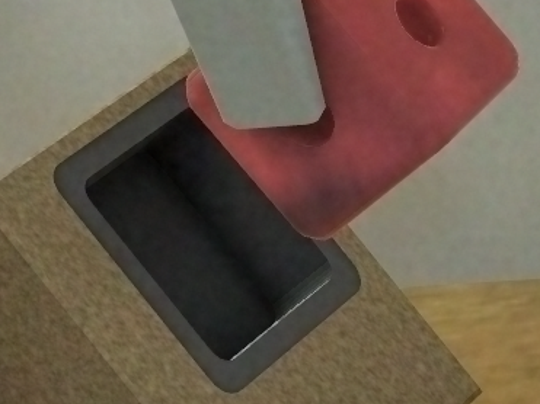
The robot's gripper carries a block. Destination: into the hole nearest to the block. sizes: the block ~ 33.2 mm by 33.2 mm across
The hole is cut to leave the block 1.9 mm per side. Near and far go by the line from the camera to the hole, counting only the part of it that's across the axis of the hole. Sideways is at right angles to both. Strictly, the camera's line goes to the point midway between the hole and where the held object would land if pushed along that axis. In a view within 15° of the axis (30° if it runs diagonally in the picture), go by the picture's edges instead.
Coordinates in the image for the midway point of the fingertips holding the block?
[331, 74]

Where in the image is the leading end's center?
[286, 131]

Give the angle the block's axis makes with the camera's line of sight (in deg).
52.9 degrees

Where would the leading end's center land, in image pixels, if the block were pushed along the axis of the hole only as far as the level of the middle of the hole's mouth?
[191, 211]

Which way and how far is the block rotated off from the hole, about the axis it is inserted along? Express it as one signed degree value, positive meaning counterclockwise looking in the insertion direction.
+2.9°

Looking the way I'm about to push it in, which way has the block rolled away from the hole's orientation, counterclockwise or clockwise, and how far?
Counterclockwise, 2.9°.

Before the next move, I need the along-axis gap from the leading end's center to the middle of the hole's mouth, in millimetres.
26 mm

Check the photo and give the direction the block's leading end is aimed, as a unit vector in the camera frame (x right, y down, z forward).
[-0.58, 0.50, 0.65]

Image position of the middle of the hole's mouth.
[211, 229]
